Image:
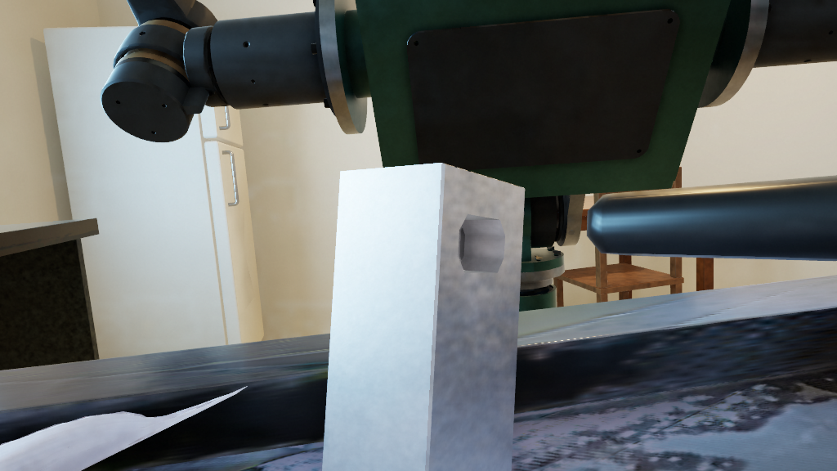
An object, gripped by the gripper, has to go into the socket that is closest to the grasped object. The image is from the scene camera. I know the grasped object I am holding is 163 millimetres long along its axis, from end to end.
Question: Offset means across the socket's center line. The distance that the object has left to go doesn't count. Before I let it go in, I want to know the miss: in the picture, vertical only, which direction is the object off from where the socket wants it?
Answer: Up
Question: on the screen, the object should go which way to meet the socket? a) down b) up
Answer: a
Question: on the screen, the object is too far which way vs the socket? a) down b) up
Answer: b
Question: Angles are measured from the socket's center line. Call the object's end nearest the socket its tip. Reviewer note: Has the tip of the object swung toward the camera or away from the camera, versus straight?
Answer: The tip has swung 16° away from the camera.
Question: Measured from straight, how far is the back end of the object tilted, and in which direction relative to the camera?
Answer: 16°, toward the camera
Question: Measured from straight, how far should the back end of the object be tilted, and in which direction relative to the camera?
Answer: 16°, away from the camera
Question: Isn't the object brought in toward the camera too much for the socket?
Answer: No
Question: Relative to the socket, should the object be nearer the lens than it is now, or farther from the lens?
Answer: Nearer
